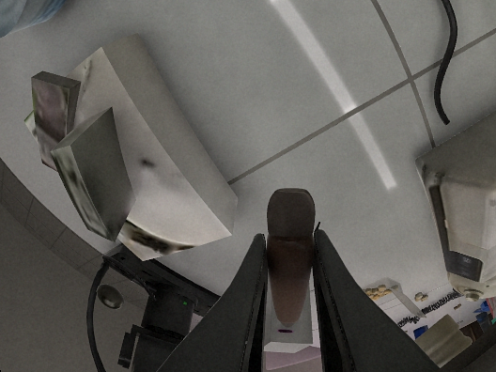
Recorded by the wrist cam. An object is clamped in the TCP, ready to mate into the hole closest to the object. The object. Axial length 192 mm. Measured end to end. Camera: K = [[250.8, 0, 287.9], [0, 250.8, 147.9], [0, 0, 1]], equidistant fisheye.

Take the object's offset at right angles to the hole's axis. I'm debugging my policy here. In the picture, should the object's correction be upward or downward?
Downward
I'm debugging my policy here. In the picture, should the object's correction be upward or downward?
Downward
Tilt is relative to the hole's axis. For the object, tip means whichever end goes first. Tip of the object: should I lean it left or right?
Left.
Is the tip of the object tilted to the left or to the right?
The tip is tilted to the right.
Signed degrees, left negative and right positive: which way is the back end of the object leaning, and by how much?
-17°
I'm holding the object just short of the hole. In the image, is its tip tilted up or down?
Up
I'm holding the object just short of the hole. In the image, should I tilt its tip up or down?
Down
